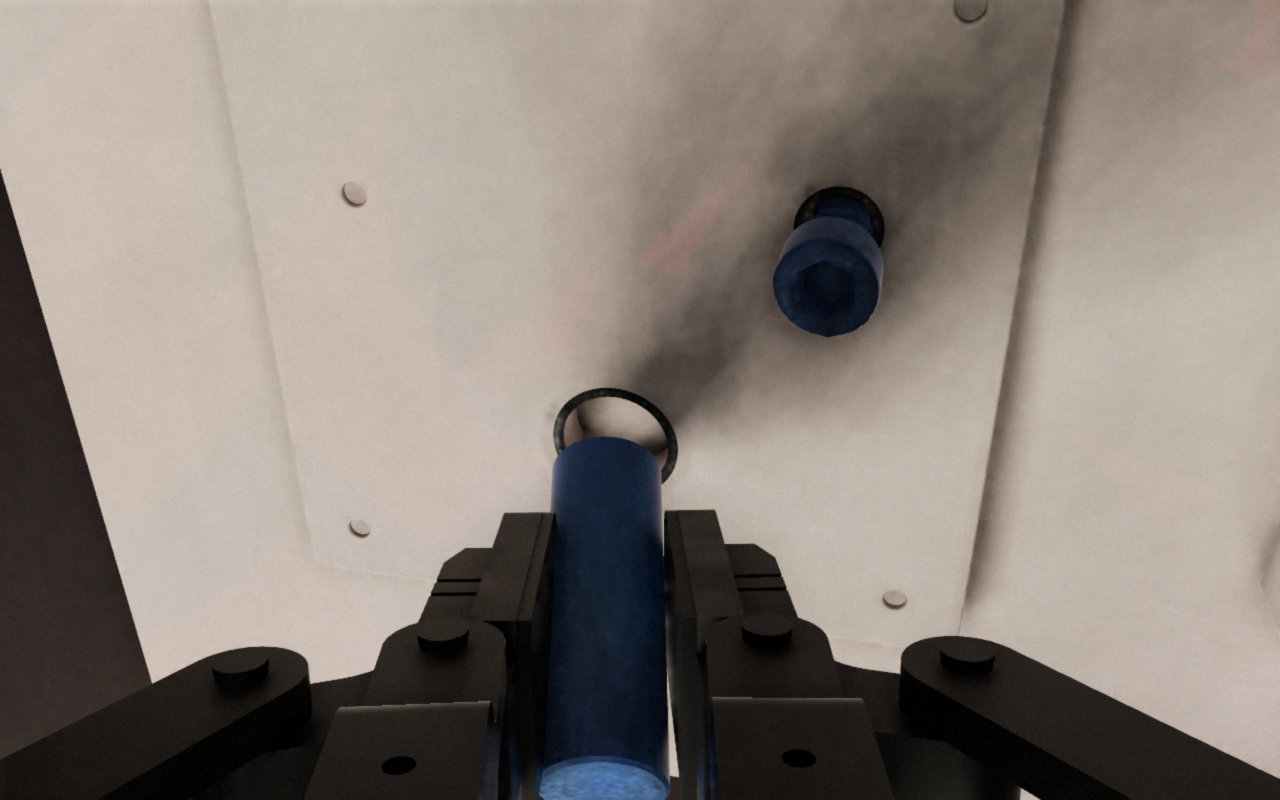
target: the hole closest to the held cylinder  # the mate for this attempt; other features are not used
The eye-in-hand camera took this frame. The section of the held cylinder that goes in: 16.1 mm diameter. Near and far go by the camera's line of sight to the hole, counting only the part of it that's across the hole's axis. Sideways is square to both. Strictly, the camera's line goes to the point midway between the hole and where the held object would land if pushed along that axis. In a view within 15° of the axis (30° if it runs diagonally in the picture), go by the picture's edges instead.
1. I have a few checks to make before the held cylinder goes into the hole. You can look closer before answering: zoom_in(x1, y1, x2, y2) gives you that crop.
zoom_in(180, 130, 850, 800)
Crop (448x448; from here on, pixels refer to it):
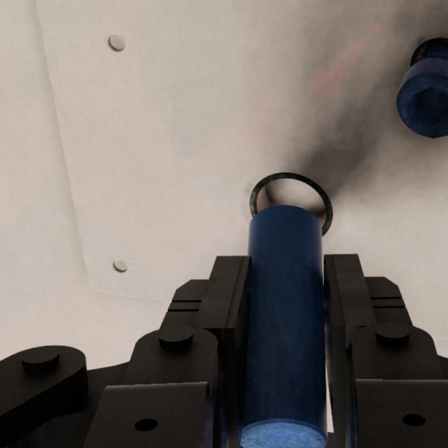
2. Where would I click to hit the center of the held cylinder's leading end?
[285, 227]
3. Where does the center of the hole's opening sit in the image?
[290, 209]
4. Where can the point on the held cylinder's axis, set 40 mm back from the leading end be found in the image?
[283, 393]
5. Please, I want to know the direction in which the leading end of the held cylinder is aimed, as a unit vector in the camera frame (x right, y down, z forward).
[-0.01, -0.72, 0.69]
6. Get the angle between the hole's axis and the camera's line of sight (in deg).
35 degrees
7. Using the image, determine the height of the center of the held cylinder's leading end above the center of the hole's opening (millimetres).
9.8 mm
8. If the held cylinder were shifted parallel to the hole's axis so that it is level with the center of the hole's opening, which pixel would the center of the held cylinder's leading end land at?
[295, 204]
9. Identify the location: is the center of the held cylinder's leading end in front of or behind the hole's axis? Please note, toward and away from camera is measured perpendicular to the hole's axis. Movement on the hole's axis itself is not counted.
in front
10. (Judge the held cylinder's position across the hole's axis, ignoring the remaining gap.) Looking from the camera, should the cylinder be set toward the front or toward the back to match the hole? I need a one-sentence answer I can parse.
It should be set toward the back.
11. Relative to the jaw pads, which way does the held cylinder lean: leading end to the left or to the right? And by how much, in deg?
right, 1 degree
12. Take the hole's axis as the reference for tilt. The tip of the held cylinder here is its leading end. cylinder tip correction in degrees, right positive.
17
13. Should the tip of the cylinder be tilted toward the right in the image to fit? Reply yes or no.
yes
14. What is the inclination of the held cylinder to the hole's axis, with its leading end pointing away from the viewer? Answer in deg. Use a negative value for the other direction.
-11
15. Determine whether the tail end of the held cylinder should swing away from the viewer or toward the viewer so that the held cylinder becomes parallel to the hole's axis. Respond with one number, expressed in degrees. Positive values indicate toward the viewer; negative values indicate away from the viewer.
+11
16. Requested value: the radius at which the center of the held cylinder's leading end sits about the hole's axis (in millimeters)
2.0 mm
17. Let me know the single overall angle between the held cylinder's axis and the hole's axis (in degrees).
20 degrees
